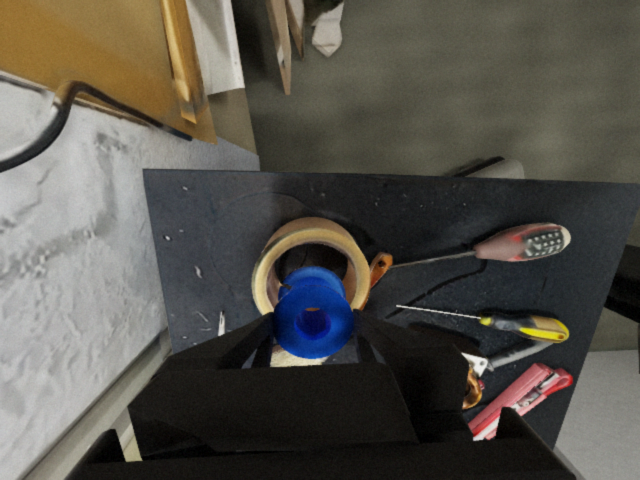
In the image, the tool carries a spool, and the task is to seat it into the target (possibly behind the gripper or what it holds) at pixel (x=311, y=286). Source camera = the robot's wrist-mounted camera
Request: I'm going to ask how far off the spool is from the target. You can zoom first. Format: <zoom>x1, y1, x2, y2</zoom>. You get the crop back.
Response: <zoom>230, 160, 410, 340</zoom>
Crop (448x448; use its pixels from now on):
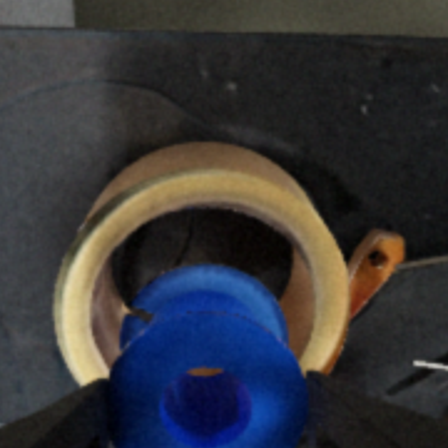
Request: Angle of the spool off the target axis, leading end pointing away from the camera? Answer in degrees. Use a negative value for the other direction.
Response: 2
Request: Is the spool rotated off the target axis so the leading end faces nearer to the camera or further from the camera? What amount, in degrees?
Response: 2° further
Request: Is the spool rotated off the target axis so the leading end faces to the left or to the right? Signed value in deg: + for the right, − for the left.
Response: 0
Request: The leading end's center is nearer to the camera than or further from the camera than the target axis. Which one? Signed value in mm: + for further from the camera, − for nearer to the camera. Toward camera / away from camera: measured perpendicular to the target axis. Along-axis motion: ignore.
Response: -6.2
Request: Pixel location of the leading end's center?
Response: (204, 341)
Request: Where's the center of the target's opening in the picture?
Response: (202, 315)
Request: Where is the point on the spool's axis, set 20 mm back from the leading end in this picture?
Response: (204, 377)
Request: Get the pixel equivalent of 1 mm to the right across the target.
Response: 2.9
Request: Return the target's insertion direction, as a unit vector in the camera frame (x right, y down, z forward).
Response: [-0.04, -0.28, 0.96]
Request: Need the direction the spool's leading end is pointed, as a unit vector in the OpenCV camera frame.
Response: [-0.04, -0.25, 0.97]
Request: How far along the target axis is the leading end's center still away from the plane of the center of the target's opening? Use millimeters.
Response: 29.0 mm
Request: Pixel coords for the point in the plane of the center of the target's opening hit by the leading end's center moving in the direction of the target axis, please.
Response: (203, 299)
